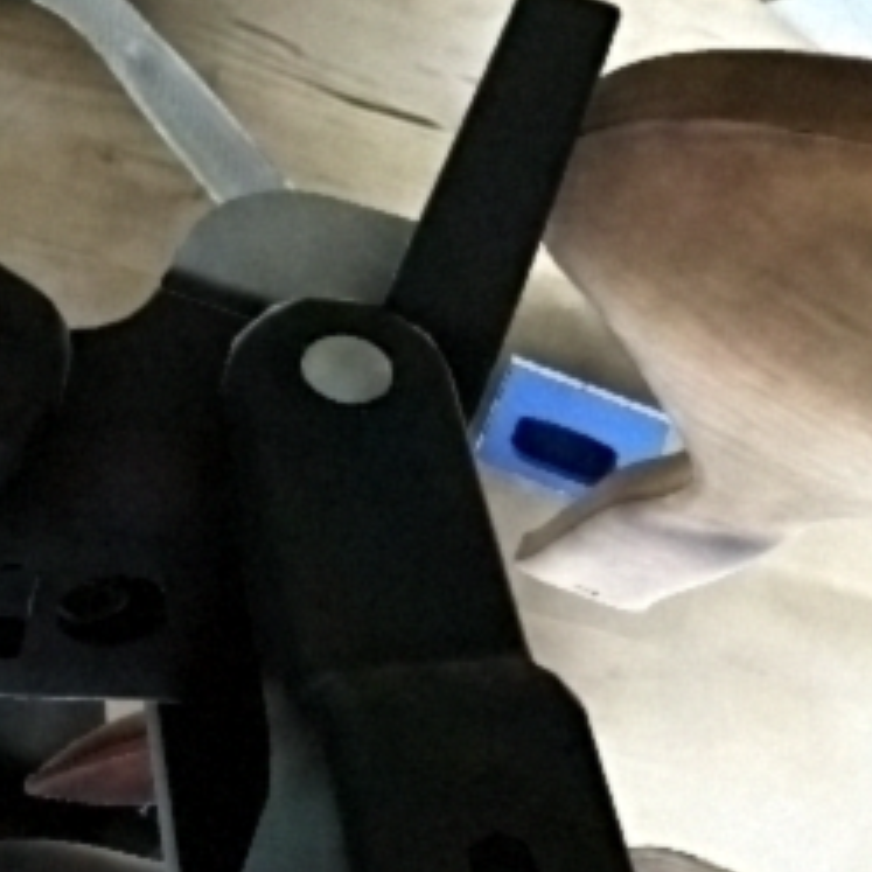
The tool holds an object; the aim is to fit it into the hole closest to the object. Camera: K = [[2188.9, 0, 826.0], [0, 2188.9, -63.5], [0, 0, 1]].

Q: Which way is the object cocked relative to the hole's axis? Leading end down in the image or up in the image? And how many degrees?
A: Down, 12°
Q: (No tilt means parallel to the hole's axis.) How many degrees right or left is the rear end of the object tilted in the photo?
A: 5° right.
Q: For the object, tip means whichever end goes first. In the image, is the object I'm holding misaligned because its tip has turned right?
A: No
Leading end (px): [579, 572]
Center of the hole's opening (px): [563, 451]
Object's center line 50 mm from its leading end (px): [611, 555]
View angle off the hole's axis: 6°
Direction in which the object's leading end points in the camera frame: [-0.21, 0.33, 0.92]
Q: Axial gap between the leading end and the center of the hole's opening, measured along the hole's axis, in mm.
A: Hard to tell from nearly end-on: probably 213 to 280 mm. A look from the side would help.
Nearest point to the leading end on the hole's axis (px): [582, 574]
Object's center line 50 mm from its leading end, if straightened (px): [586, 619]
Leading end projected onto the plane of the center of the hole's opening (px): [561, 450]
